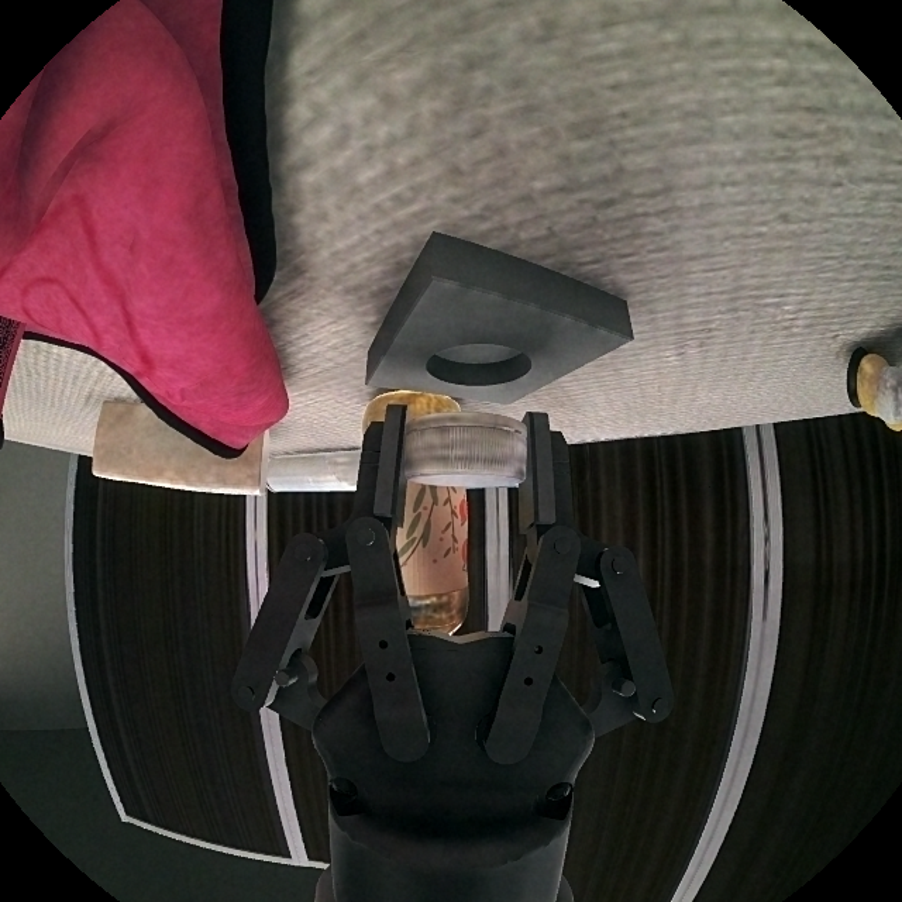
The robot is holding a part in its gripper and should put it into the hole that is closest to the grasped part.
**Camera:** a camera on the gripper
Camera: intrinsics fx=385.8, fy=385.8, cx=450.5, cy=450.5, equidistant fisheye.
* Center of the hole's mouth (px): (478, 367)
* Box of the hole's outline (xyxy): [425, 344, 531, 385]
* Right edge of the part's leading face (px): (525, 429)
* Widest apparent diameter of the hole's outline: 106 px
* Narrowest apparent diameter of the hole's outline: 42 px
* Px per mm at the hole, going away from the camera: 1.0
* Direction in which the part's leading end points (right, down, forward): [0.02, -0.98, 0.18]
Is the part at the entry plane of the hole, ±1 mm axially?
No
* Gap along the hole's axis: 28 mm
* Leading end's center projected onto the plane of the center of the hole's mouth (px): (465, 352)
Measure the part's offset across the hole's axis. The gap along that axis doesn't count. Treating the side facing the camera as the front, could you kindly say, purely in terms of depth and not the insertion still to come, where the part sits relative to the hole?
In front of it
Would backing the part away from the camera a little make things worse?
No
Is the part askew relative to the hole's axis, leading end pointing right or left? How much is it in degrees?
1 deg right
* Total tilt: 1 deg
